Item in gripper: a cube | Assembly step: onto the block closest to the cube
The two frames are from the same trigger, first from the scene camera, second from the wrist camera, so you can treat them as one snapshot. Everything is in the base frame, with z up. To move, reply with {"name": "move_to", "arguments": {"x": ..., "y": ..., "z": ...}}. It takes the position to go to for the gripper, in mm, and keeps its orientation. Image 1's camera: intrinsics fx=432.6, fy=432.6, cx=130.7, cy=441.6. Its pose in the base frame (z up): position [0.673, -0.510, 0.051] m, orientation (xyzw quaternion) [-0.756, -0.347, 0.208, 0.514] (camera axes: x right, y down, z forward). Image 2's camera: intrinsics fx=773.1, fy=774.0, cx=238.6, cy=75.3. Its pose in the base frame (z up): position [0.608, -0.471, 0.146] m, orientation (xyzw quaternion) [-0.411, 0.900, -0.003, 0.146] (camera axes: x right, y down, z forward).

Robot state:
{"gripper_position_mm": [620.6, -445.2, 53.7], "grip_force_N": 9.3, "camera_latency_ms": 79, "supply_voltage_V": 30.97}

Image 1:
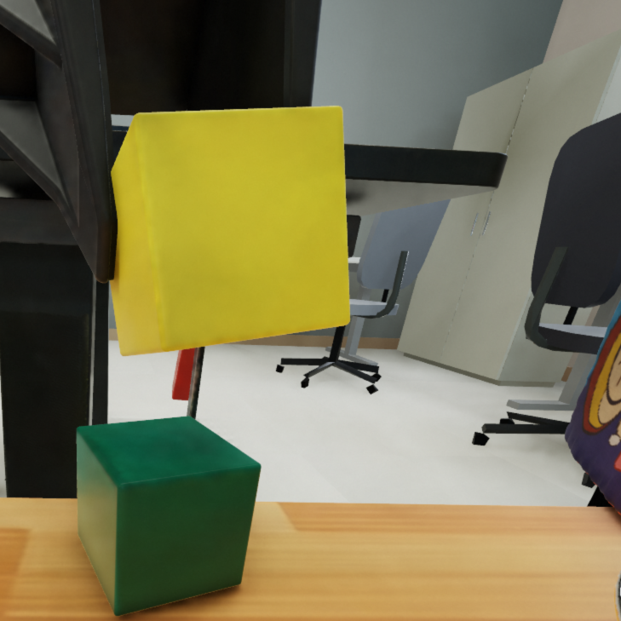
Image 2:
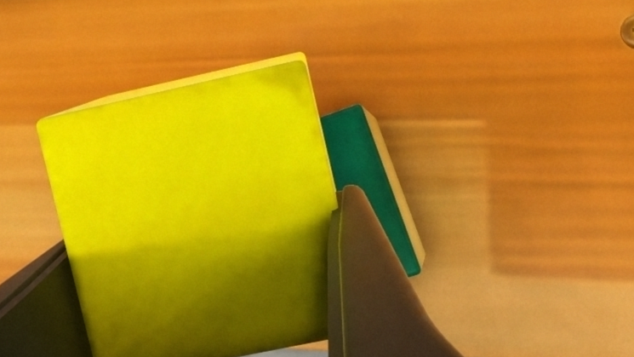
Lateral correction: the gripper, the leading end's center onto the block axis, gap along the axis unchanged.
{"name": "move_to", "arguments": {"x": 610.8, "y": -447.1, "z": 53.7}}
